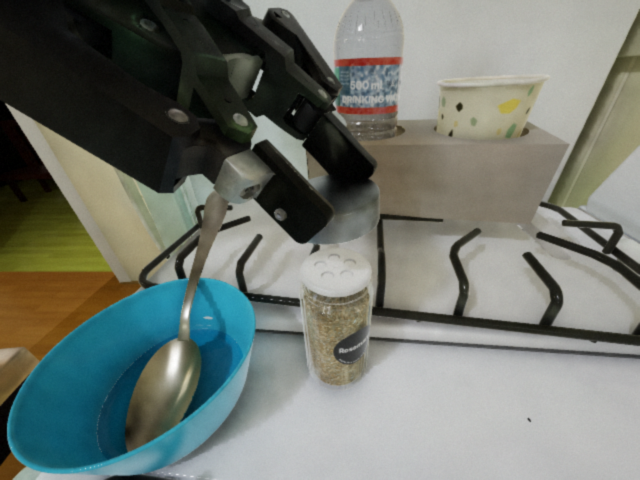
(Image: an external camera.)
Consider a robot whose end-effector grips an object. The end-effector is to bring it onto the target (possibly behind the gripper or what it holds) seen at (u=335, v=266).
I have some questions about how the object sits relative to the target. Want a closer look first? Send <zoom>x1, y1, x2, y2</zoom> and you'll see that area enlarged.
<zoom>240, 150, 410, 320</zoom>
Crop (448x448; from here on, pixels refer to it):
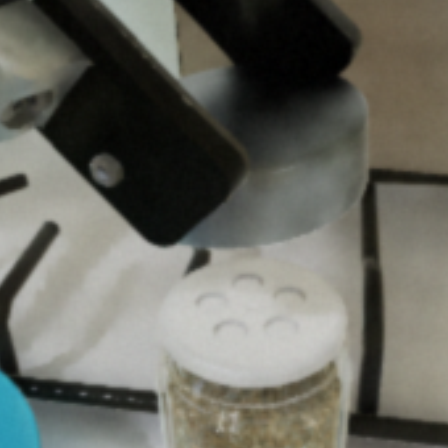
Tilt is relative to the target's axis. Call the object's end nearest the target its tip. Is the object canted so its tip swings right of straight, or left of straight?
Right
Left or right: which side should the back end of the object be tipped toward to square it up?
Right
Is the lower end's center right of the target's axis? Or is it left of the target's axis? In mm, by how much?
left, 1.1 mm
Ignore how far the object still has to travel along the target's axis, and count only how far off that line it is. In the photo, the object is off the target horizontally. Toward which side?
The left side
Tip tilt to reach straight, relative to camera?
3° toward the camera.
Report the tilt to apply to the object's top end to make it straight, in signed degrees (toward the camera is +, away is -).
-3°
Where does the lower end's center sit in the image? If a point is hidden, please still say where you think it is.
[244, 179]
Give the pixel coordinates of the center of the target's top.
[252, 306]
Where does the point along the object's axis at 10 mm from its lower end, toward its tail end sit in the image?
[238, 130]
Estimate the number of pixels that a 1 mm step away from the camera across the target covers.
3.0
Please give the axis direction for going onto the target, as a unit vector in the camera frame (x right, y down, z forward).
[0.04, 0.84, 0.54]
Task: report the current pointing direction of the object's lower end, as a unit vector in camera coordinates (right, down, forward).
[0.13, 0.81, 0.57]
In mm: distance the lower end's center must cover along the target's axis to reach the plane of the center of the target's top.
29.3 mm
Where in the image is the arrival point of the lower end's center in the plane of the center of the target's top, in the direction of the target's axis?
[246, 303]
